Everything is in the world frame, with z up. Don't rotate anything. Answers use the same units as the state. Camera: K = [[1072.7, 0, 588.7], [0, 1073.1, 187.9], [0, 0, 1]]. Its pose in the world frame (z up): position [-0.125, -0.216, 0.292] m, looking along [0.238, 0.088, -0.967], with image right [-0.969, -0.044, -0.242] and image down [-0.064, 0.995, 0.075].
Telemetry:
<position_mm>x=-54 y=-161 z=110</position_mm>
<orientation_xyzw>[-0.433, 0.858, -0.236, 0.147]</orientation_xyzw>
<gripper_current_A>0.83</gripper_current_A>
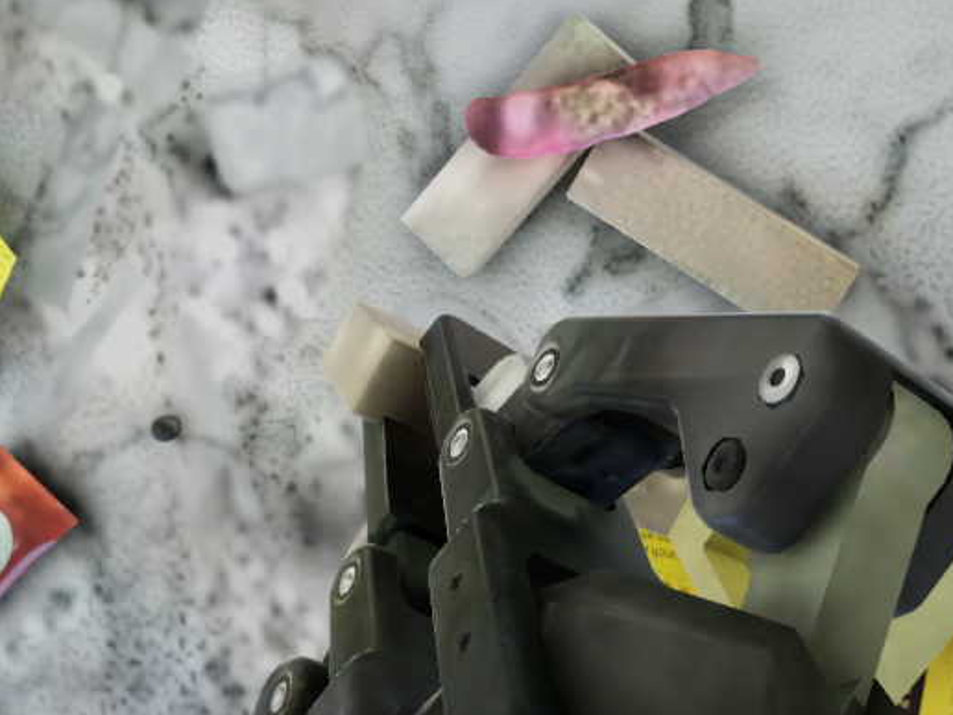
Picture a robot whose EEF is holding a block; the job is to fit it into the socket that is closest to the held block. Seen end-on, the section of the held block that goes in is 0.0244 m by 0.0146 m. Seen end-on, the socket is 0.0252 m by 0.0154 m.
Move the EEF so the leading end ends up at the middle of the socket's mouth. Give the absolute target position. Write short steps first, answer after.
Now at x=-54 y=-161 z=110
Move by x=-18 y=21 z=-15
x: -54 - 18 = -72
y: -161 + 21 = -140
z: 110 - 15 = 95
Final answer: x=-72 y=-140 z=95

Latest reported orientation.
[-0.433, 0.858, -0.236, 0.147]

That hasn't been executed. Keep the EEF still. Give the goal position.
x=-54 y=-161 z=110
